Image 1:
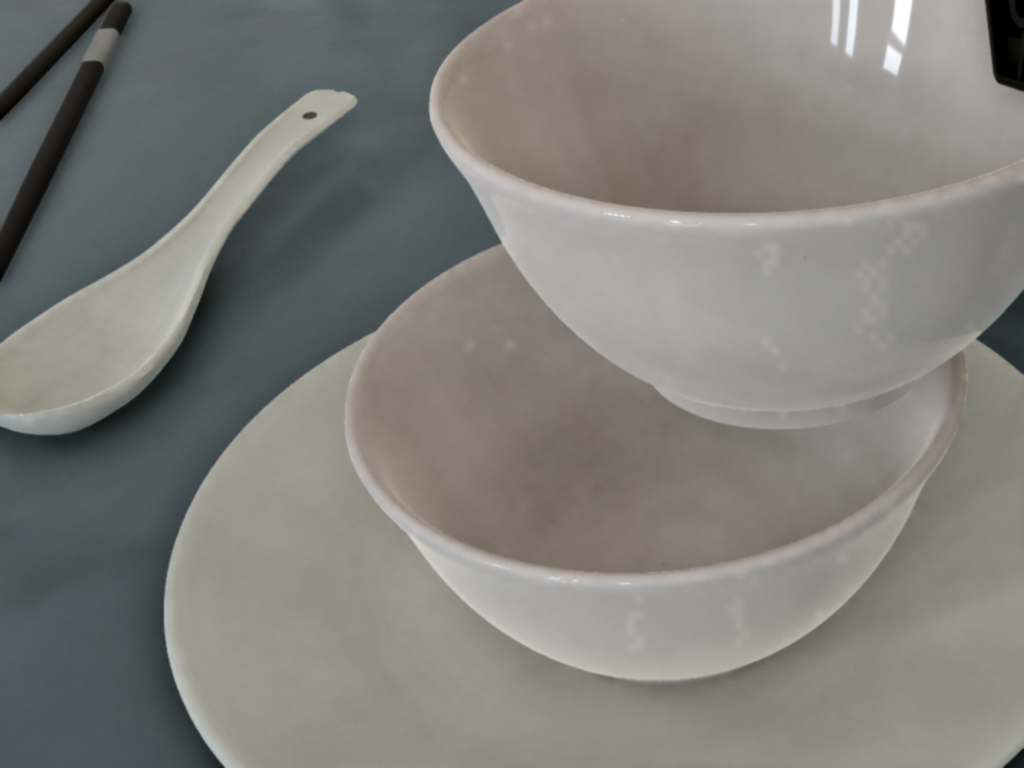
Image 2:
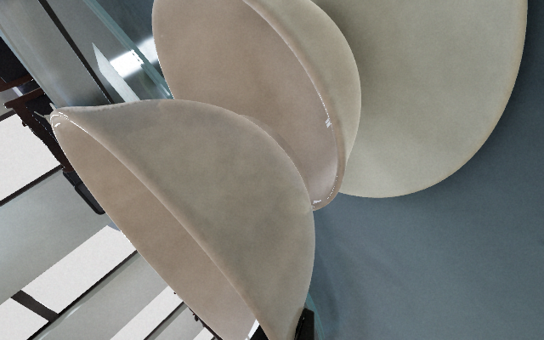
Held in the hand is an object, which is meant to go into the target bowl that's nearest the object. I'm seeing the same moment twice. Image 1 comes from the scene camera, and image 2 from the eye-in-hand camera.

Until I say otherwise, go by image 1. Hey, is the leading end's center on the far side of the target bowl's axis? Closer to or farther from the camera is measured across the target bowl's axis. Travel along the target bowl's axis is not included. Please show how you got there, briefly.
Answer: Image 1: leading end at (786, 349), target bowl at (649, 370)
Image 2: leading end at (262, 165), target bowl at (235, 114)
Let g be the gap along the axis, d the offset away from image 1's camera, and s the offset to the right in image 1
s ≈ 24.4 mm
In image 1 it looks 1.1 mm out along the axis: 0.8 g + 0.6 d - 0.03 s = 1.1
In image 2 it looks 3.3 mm out along the axis: 0.89 g - 0.43 d - 0.14 s = 3.3
Solving: g = 5.5 mm, d = -4.3 mm
Answer: no

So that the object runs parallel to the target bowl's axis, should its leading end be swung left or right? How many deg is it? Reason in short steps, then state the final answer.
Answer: Leading end at (786, 349)
50 mm back along its center line: (774, 85)
If it were straight, that would be at (773, 97)
The difference has a component of 3.0 px right
At about 6.3 px/mm, that's 3.0 / 6.3 = 0.5 mm
Its tail end leans asin(0.5 / 50) = 1° that way, so its leading end points left
Answer: right, 1°

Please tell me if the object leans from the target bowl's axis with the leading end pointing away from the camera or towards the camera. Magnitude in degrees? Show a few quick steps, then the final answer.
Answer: Leading end at (786, 349)
50 mm back along its center line: (774, 85)
If it were straight, that would be at (773, 97)
The difference has a component of 12.8 px away from the camera
At about 3.02 px/mm, that's 12.8 / 3.02 = 4.2 mm
Its tail end leans asin(4.2 / 50) = 5° that way, so its leading end points towards the camera
Answer: towards, 5°

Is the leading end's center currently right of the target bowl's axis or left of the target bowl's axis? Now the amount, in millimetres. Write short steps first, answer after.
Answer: Leading end at (786, 349), target bowl at (649, 370)
Gap along the axis ≈ 5.4 mm
Pushed straight in, it lands at (787, 374)
Its miss has a component of 137.2 px right
Scale that way ≈ 5.63 px/mm
Offset = 137.2 / 5.63 = 24.4 mm
Answer: right, 24.4 mm
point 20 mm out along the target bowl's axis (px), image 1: (639, 278)
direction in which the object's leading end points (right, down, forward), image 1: [0.11, 0.84, 0.53]
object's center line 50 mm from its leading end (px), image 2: (171, 244)
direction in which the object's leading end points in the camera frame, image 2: [0.64, -0.57, 0.51]
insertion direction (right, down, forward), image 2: [0.67, -0.60, 0.44]
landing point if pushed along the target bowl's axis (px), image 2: (270, 158)

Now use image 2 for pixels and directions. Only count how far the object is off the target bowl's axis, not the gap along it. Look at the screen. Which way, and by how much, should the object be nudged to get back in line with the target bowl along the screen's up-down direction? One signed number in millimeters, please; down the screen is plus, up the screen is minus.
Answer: -24.7 mm
